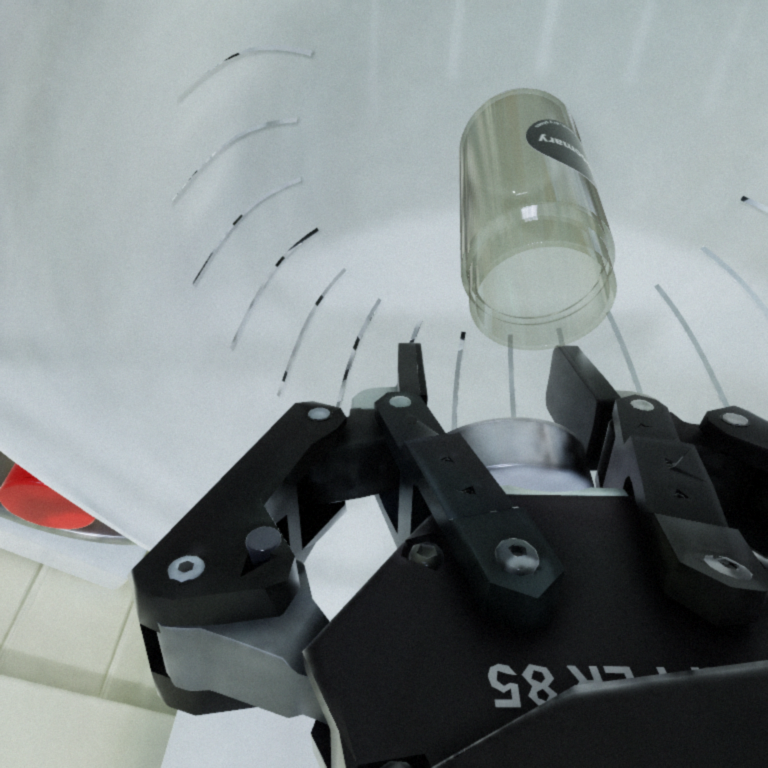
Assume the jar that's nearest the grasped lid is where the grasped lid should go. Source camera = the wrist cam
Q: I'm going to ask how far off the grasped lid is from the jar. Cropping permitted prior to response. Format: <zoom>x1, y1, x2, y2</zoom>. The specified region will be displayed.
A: <zoom>378, 220, 768, 610</zoom>
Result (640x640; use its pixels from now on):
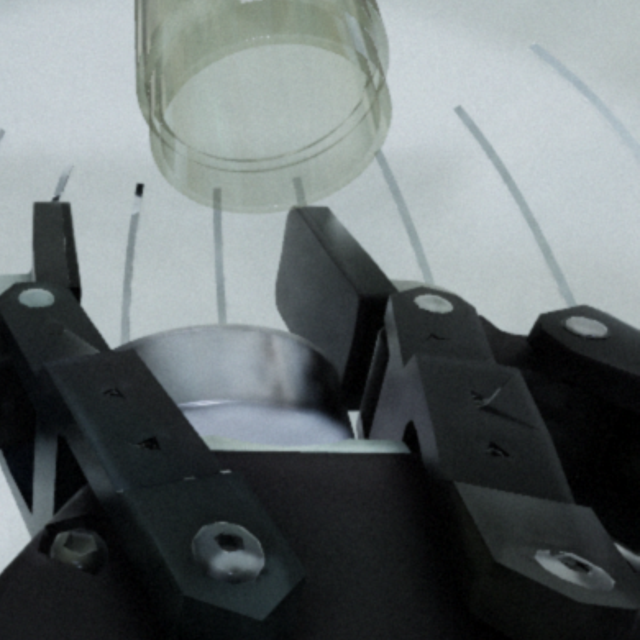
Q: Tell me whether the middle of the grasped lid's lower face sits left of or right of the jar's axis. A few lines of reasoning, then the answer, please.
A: Leading end at (199, 398), jar at (267, 134)
Gap along the axis ≈ 33.6 mm
Pushed straight on, it lands at (190, 248)
Its miss has a component of 88.4 px left
Scale that way ≈ 5.78 px/mm
Offset = 88.4 / 5.78 = 15.3 mm
Answer: left
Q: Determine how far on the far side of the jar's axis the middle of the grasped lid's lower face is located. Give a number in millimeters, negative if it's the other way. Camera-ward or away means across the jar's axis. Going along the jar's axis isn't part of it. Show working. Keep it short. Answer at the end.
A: Leading end at (199, 398), jar at (267, 134)
Gap along the axis ≈ 33.6 mm
Pushed straight on, it lands at (190, 248)
Its miss has a component of 104.0 px farther from the camera
Scale that way ≈ 3.95 px/mm
Offset = 104.0 / 3.95 = 26.3 mm
Answer: 26.3
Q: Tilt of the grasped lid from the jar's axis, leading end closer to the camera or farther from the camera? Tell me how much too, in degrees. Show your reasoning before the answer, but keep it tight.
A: If it were straight, the grasped lid would be seen about 58° from end-on
It's seen about 61° from end-on
Its tail end leans 61 - 58 = 3° farther from the camera, so its leading end points closer to the camera
Answer: closer, 3 deg
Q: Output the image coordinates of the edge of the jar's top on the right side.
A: (393, 117)
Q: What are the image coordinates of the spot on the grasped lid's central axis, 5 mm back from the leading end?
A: (204, 425)
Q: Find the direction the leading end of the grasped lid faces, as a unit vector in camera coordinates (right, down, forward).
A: [0.00, -0.78, 0.62]
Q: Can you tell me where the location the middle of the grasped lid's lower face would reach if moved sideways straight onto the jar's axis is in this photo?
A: (292, 292)
